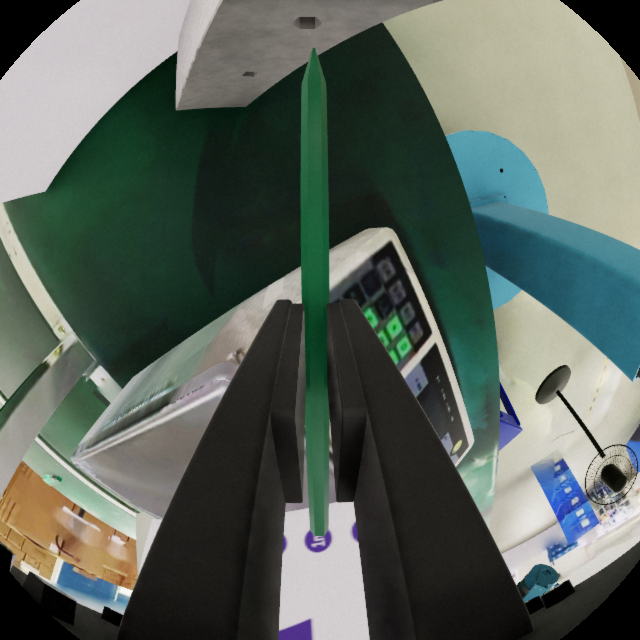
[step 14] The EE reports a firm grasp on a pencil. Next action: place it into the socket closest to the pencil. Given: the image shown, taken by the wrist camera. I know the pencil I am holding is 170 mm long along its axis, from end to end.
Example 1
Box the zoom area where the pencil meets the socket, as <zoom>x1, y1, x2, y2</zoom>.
<zoom>250, 0, 380, 130</zoom>
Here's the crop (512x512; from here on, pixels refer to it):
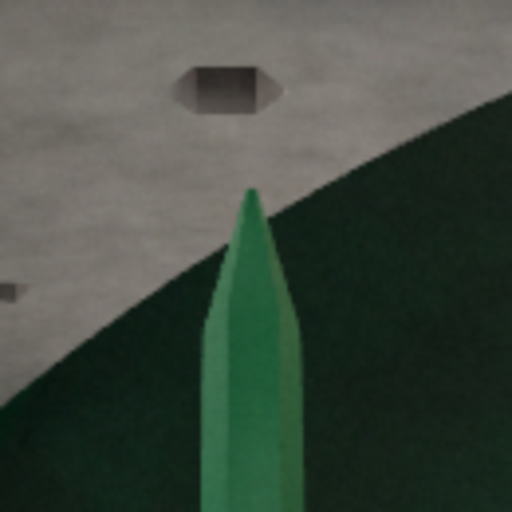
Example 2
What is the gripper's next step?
Swing the pencil's back end 19° farther from the camera, pivoting on its leading end. Move the pencil 2.0 mm left and 2.6 mm closer to the camera. Then slide it straight in.
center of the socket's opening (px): (225, 91)
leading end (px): (251, 191)
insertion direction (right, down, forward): [-0.01, -0.87, -0.48]
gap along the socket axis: 9.6 mm
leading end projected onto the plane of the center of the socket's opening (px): (250, 105)
